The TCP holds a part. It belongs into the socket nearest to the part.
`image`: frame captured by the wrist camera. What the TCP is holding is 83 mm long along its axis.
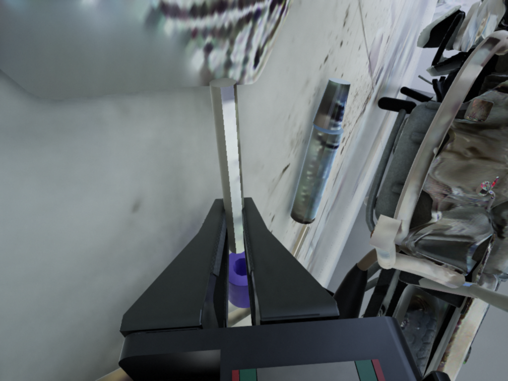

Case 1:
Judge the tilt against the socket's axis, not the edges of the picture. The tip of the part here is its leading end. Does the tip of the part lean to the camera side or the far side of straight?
It leans to the camera side, by 8°.
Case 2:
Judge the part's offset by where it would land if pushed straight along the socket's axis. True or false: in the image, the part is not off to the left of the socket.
False
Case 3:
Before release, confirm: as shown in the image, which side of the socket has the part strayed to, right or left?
Left
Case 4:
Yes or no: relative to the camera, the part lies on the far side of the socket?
Yes
